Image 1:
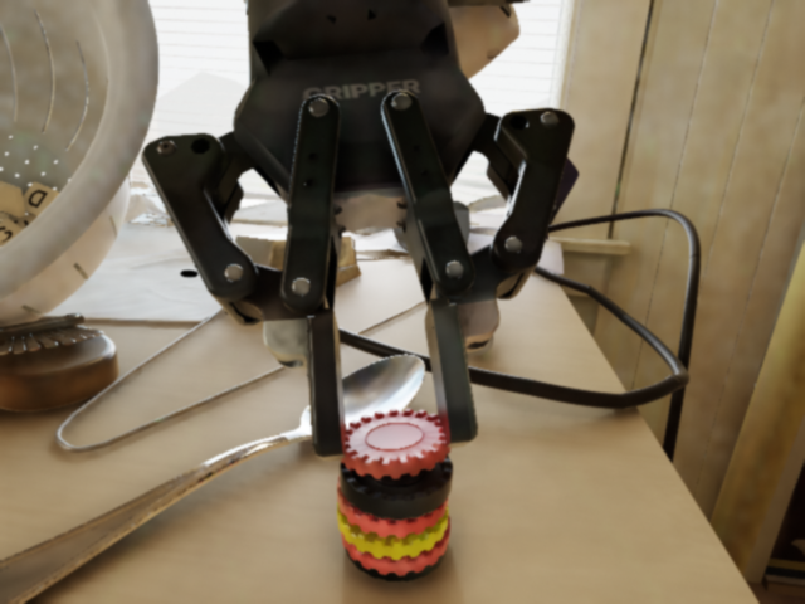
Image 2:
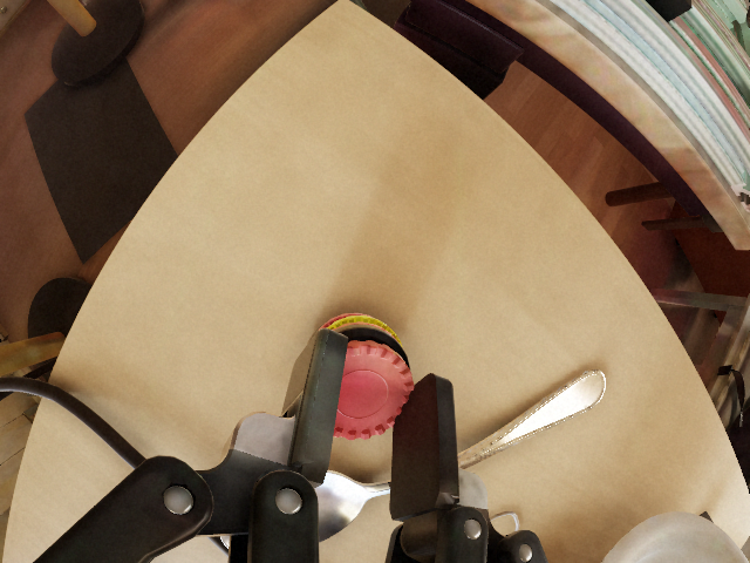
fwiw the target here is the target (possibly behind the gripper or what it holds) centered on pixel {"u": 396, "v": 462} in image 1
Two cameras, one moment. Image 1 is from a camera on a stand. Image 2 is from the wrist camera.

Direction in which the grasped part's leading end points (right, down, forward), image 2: [-0.21, -0.21, 0.96]
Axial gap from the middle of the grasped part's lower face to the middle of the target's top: 2.6 mm
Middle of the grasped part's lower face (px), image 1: x=395, y=448
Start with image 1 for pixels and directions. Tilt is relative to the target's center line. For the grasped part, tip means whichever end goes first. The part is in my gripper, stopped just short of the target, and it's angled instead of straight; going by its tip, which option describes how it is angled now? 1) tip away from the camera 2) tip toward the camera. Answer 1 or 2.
2
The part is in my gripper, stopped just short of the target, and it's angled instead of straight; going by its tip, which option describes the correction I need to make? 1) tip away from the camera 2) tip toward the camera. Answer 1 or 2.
1
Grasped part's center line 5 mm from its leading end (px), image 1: x=394, y=432
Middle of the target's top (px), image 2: x=360, y=378
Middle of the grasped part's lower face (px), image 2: x=358, y=388
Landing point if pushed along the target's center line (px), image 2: x=357, y=385
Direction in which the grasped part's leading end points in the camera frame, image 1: [0.08, 0.98, 0.20]
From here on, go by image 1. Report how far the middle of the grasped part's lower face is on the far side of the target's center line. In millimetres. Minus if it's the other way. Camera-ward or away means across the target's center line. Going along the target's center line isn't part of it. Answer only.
2.5
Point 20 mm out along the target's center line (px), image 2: x=370, y=402
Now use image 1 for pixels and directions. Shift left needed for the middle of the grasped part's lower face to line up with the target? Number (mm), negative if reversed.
-0.5
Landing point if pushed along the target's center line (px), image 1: x=395, y=456
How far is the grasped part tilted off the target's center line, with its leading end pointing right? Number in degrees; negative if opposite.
7
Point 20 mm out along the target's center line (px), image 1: x=399, y=398
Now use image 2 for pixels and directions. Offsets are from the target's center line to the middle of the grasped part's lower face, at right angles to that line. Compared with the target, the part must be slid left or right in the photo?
Right
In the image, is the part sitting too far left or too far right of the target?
Left
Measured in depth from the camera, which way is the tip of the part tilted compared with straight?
Toward the camera
